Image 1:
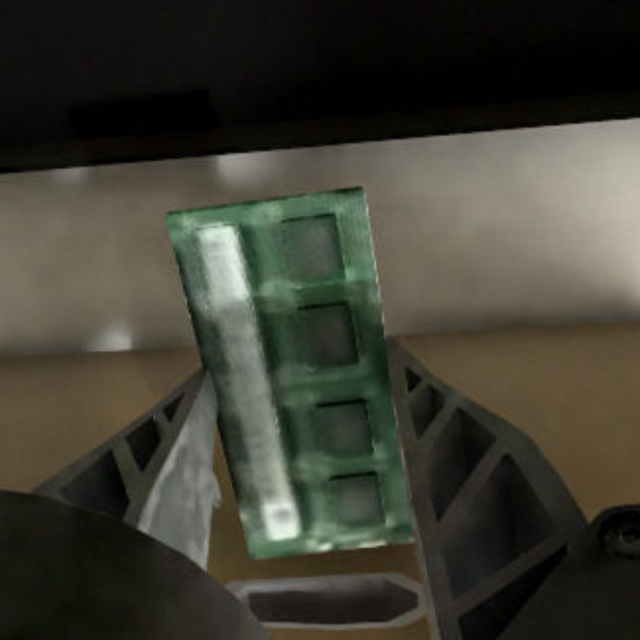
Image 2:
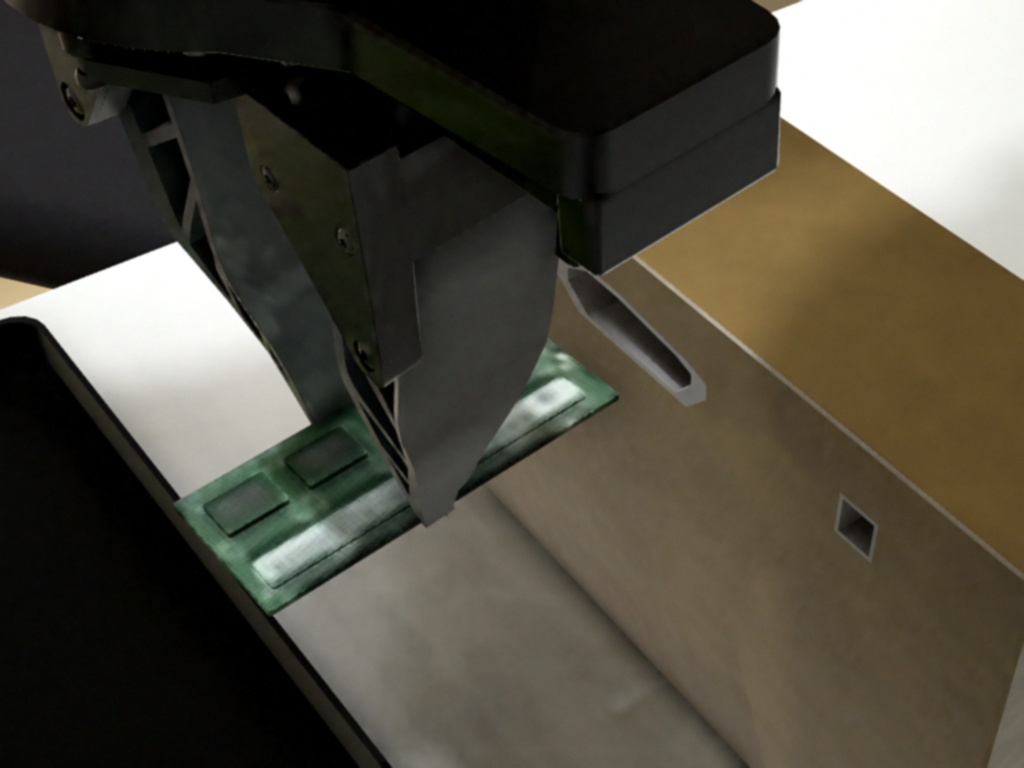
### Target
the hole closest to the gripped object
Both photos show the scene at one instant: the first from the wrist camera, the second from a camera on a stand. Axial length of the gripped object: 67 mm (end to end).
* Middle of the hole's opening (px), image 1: x=320, y=602
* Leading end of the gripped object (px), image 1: x=332, y=549
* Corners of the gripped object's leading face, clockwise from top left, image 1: x=251, y=556, x=415, y=538, x=415, y=542, x=250, y=560
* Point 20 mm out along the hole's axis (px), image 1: x=311, y=521
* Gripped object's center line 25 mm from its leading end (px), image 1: x=310, y=434
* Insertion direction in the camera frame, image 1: [0.07, 0.86, 0.50]
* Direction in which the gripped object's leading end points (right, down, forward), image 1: [0.14, 0.89, 0.44]
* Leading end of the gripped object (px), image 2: x=564, y=352
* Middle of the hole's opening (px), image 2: x=626, y=328
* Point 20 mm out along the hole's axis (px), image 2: x=527, y=373
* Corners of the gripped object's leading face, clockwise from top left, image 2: x=511, y=308, x=620, y=394, x=620, y=398, x=511, y=313
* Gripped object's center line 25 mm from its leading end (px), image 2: x=443, y=424
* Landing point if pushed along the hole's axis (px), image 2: x=616, y=328
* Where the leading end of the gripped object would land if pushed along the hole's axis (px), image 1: x=336, y=591

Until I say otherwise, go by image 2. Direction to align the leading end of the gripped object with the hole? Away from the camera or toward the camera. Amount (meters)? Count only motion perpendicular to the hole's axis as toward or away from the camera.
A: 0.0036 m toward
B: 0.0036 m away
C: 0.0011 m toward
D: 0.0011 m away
A

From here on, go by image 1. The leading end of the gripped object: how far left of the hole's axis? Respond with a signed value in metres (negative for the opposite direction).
-0.0031

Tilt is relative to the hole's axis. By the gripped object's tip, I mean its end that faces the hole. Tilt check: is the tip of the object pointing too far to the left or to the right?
right
